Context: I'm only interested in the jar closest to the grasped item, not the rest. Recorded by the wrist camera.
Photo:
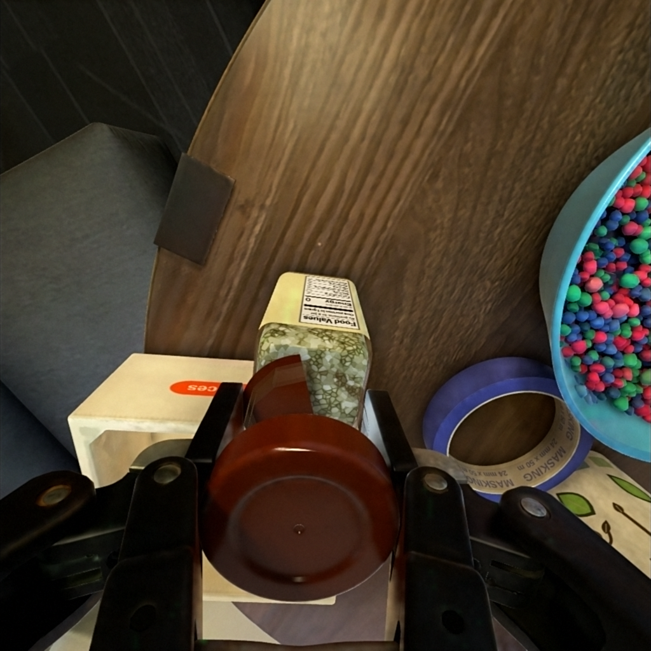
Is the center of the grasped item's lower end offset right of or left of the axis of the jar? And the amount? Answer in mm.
0 mm
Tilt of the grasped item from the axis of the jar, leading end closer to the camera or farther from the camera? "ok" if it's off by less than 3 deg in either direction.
farther
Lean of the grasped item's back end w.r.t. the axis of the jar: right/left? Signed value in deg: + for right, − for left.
1
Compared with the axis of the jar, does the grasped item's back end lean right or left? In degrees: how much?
1 deg right
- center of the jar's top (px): [305, 431]
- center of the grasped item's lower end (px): [300, 491]
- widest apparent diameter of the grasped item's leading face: 180 px
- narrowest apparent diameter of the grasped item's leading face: 144 px
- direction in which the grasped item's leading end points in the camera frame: [-0.04, -0.31, 0.95]
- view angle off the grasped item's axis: 43 deg
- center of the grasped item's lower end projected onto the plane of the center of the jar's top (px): [304, 430]
